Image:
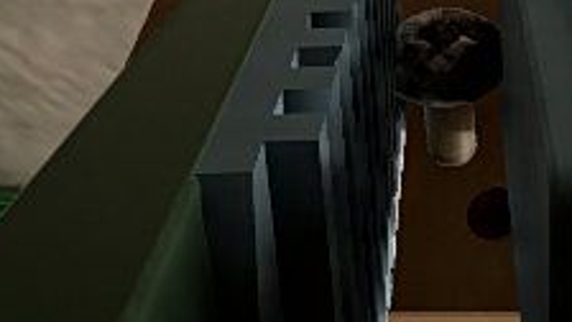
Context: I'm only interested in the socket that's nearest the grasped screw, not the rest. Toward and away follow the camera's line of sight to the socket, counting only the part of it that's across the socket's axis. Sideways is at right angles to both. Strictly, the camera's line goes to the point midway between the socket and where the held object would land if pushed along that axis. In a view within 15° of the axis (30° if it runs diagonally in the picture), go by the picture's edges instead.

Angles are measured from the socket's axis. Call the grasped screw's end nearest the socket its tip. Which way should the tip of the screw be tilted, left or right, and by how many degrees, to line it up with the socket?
Right, 15.8 degrees
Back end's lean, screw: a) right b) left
a
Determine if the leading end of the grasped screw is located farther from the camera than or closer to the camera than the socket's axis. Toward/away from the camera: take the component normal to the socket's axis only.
closer
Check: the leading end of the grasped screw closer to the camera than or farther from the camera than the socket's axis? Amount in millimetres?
2.3 mm closer
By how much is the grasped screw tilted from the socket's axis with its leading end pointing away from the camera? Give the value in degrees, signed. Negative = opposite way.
-1.7
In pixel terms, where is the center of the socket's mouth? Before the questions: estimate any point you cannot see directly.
[493, 213]
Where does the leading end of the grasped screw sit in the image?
[452, 149]
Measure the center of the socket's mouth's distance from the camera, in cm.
9.9 cm
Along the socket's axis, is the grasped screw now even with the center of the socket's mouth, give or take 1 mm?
no
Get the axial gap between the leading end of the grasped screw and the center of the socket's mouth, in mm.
15.3
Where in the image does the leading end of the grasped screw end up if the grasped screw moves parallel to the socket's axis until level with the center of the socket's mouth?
[498, 234]
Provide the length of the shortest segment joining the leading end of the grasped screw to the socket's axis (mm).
2.4
